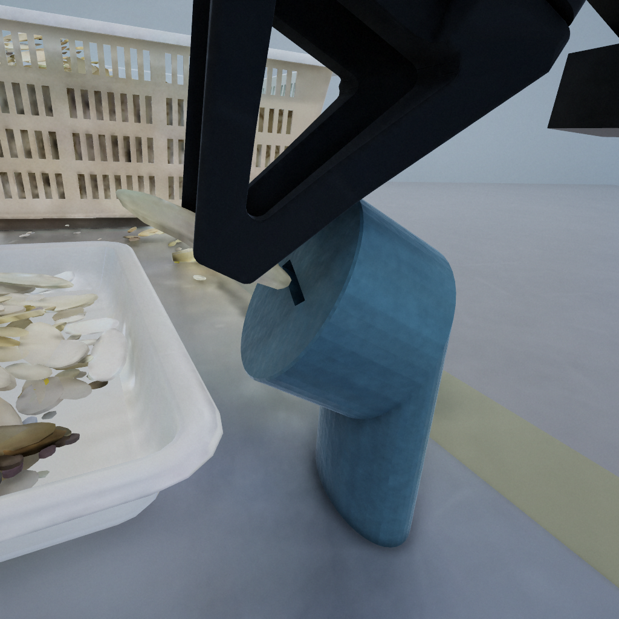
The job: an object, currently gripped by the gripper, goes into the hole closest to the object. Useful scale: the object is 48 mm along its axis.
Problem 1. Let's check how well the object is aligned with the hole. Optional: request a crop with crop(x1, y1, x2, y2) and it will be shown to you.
crop(90, 80, 430, 420)
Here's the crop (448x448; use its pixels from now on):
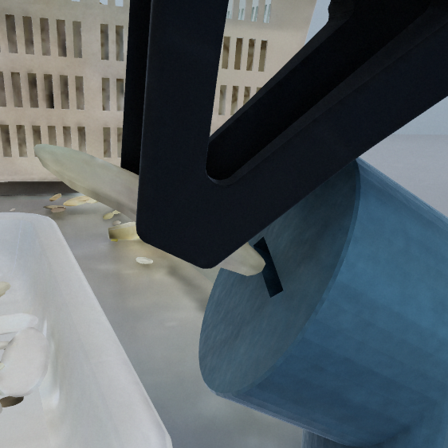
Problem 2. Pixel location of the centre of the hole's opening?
(266, 265)
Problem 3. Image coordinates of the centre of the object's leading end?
(261, 263)
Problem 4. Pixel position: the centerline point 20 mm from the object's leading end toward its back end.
(179, 221)
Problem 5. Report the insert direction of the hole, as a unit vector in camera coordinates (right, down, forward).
[0.81, 0.41, 0.43]
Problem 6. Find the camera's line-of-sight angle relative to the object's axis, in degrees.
64
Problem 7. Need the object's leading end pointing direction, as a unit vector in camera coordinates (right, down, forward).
[0.78, 0.37, 0.51]
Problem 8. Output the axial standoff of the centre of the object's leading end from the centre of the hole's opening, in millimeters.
1.3
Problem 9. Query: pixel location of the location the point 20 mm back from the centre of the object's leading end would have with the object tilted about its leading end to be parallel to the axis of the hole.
(178, 218)
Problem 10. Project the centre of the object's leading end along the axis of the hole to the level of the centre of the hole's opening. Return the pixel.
(266, 265)
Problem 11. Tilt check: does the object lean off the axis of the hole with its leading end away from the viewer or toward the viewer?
away
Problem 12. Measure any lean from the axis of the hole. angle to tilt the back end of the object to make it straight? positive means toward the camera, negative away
-5°
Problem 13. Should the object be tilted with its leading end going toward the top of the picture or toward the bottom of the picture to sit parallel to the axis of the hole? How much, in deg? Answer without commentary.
1 degree down
